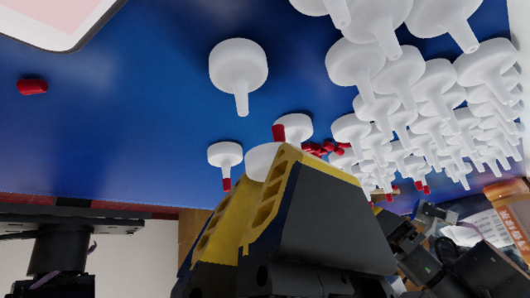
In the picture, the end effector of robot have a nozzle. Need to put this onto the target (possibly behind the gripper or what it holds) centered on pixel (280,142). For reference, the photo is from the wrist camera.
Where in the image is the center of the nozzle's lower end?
[271, 154]
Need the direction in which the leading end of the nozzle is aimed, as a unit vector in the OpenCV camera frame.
[-0.12, -0.89, 0.44]
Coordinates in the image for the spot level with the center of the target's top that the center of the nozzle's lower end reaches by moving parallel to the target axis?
[270, 144]
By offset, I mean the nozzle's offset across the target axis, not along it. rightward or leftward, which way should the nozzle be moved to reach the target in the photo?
rightward
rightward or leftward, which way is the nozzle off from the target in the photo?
leftward
